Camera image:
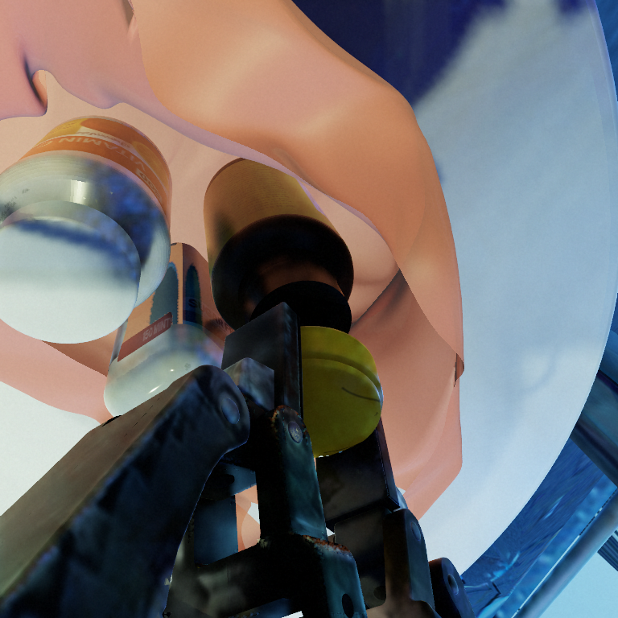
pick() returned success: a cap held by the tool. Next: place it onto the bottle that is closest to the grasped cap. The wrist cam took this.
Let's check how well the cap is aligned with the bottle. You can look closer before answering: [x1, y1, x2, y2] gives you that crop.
[210, 190, 450, 430]
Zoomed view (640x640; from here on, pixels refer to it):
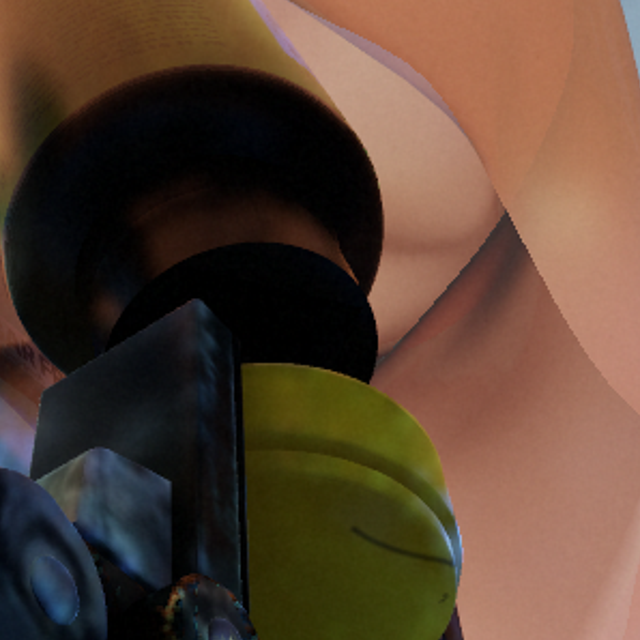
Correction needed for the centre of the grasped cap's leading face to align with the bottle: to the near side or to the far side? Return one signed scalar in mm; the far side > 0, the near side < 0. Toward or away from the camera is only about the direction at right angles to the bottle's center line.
-12
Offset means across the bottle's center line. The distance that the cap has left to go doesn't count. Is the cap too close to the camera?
No.
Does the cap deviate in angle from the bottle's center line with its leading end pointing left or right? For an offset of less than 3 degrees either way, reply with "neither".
Right
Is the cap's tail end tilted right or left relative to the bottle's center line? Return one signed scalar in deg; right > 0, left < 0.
-12
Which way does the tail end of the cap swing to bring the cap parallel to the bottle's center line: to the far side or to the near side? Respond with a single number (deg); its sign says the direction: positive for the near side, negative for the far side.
2
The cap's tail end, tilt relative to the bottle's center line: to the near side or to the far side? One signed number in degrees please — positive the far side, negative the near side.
2
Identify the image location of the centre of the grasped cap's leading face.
(263, 500)
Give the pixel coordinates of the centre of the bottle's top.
(242, 365)
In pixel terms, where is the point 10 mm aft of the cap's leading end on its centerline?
(266, 570)
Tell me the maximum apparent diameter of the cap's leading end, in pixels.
361
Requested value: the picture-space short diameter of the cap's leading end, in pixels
250
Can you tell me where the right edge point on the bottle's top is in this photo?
(376, 317)
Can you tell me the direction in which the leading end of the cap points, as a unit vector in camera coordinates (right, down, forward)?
[-0.03, -0.62, 0.79]
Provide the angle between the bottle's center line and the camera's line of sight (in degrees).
37
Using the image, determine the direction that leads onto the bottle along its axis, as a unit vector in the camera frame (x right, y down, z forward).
[-0.23, -0.53, 0.82]
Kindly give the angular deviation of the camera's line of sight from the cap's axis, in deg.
47
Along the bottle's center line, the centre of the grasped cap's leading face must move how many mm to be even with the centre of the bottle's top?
9 mm
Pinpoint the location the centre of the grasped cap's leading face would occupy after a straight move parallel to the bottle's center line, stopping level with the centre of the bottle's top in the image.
(246, 449)
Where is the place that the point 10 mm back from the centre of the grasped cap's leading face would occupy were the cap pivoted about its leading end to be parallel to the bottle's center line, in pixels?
(285, 562)
